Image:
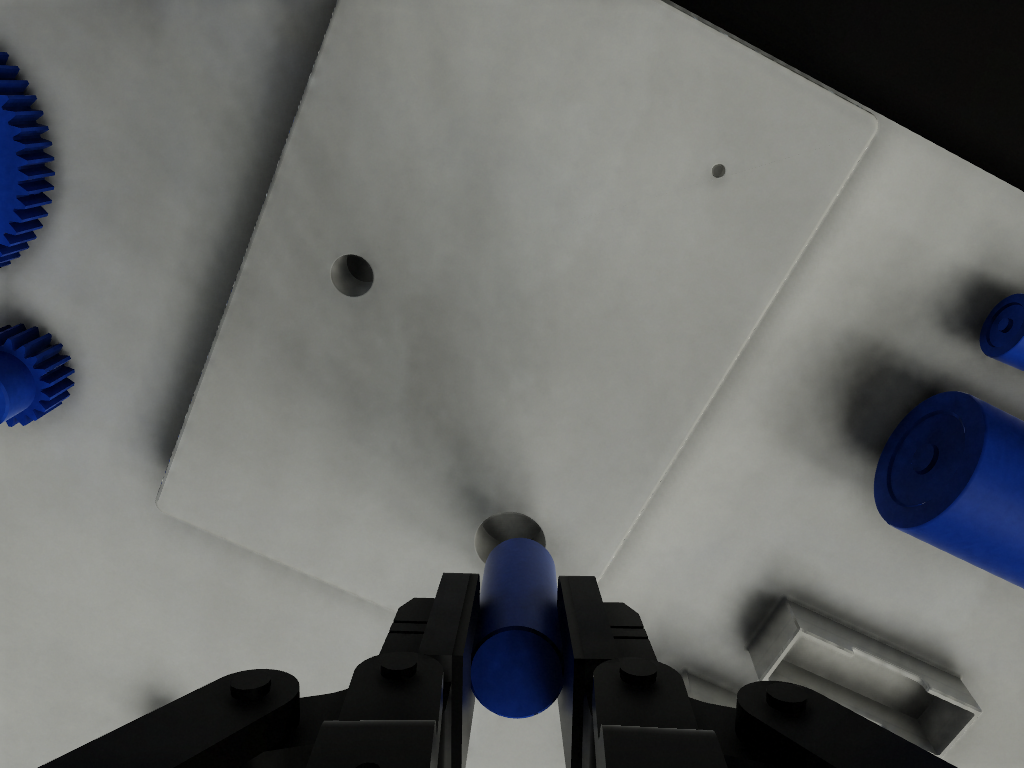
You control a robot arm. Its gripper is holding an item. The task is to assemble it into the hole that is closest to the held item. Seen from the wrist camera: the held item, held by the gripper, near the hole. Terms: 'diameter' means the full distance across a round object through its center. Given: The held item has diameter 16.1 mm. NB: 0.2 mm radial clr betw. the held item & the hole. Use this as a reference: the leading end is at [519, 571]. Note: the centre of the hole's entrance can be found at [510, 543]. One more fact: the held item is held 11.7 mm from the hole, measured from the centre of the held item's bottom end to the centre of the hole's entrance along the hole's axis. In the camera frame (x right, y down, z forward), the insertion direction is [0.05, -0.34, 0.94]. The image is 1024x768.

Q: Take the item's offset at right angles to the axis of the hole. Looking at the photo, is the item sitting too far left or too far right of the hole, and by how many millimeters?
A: Too far right, 3 mm

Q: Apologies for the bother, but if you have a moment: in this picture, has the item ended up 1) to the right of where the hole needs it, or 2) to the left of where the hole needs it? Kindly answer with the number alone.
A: 1

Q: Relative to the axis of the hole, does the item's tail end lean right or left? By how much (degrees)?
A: 0°

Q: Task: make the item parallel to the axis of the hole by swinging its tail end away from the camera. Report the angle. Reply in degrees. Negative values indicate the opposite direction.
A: 14

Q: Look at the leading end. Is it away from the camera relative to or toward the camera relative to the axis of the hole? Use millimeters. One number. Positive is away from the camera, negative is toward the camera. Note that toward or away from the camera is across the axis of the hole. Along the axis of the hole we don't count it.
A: 0

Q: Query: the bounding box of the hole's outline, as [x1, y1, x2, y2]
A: [475, 512, 545, 573]

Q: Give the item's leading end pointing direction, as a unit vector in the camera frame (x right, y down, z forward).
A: [0.02, -0.11, 0.99]

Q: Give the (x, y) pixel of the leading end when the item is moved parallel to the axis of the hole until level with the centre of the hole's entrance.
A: [521, 544]

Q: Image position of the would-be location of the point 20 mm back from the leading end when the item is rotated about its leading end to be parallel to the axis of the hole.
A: [516, 627]
